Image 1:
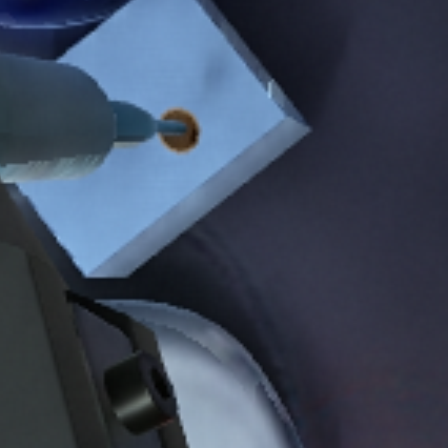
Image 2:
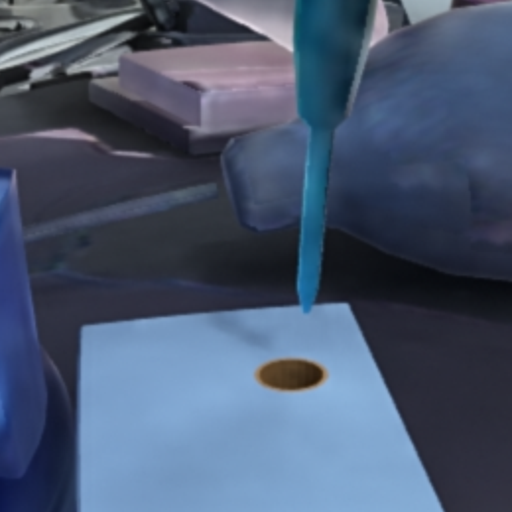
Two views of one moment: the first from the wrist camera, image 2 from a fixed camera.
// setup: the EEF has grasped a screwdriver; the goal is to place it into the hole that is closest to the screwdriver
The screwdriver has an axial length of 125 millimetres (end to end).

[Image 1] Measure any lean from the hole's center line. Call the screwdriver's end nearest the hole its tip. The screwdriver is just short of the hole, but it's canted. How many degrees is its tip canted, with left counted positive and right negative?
-5°
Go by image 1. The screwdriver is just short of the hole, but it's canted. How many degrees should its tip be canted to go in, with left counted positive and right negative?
+5°
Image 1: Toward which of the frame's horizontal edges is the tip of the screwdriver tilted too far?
Toward the top edge
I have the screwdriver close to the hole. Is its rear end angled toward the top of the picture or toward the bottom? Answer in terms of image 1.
Bottom
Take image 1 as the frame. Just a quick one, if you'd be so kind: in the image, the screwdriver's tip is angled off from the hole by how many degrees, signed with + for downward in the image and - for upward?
-3°
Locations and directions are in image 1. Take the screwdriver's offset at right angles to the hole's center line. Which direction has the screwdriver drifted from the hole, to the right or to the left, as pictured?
It has drifted to the right.
